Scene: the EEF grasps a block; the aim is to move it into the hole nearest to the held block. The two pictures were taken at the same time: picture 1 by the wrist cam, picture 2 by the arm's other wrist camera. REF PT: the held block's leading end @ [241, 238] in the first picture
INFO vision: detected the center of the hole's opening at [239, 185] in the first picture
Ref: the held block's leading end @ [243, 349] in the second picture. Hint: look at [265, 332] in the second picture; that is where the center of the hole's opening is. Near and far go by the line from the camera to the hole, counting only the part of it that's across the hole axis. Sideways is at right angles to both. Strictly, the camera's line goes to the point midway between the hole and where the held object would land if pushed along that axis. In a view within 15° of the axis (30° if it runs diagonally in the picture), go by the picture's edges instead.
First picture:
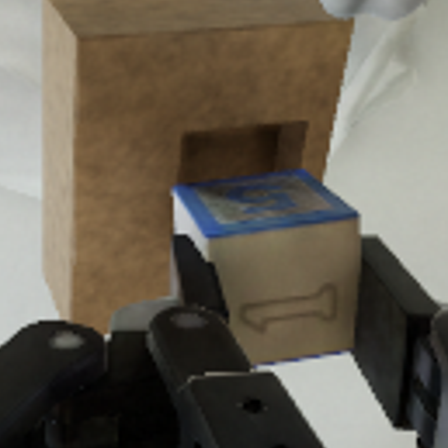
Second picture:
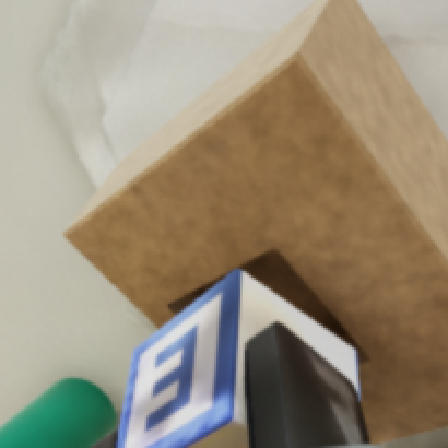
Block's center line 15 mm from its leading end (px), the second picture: [240, 415]
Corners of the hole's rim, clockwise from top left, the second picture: [165, 305], [275, 247], [371, 360], [258, 398]
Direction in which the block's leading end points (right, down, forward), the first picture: [-0.14, -0.29, 0.95]

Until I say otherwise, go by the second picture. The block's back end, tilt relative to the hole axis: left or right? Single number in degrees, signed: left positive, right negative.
-16

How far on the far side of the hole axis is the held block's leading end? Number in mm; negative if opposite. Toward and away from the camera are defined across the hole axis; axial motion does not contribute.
-6.9

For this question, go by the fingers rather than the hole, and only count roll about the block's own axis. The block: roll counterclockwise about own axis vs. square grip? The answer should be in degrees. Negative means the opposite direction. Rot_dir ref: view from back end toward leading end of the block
6

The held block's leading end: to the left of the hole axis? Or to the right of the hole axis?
Left

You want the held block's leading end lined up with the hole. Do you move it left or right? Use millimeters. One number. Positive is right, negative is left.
2.7
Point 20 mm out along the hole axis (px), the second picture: [235, 404]
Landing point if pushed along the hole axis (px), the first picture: [219, 209]
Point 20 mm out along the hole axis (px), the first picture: [277, 231]
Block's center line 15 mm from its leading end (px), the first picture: [262, 264]

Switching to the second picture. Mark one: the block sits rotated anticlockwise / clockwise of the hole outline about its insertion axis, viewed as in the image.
anticlockwise
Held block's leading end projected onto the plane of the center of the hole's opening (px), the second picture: [263, 305]

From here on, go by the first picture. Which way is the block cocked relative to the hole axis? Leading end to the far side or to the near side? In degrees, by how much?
16° to the far side

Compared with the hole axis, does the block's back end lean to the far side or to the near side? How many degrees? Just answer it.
16° to the near side
